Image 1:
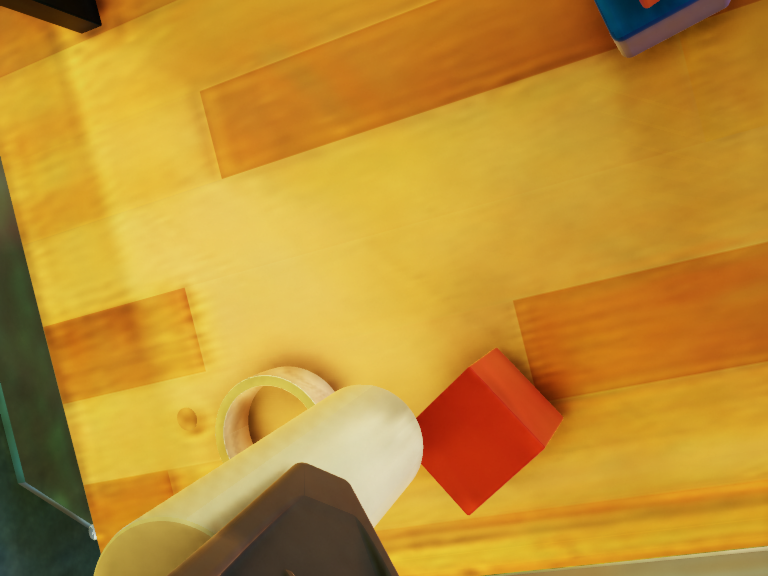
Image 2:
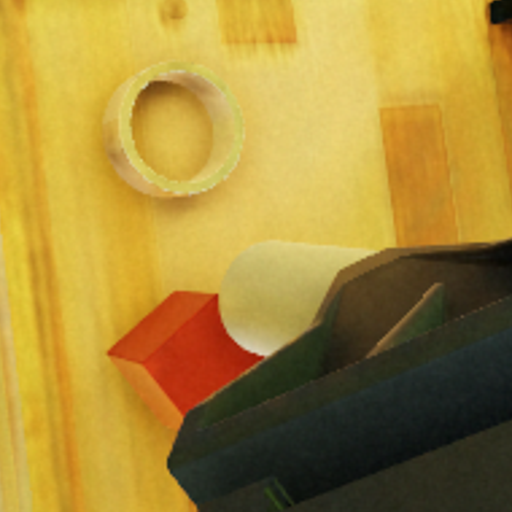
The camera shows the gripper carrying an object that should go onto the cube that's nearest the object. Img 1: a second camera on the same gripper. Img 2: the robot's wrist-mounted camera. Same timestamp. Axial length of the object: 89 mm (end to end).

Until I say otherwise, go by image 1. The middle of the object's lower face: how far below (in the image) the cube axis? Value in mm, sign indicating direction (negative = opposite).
-4

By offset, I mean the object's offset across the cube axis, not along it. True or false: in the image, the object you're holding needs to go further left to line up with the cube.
False
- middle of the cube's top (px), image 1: [468, 442]
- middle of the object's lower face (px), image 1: [367, 441]
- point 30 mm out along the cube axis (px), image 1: [432, 477]
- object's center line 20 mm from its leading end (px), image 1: [339, 466]
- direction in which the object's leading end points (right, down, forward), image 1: [0.29, -0.11, 0.95]
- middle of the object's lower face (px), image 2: [269, 296]
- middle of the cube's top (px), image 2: [212, 367]
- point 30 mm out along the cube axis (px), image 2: [265, 378]
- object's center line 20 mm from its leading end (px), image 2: [308, 305]
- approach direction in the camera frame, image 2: [-0.55, 0.11, 0.83]
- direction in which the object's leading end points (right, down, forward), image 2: [-0.53, 0.04, 0.85]
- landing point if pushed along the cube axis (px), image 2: [233, 294]
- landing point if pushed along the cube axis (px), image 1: [396, 421]
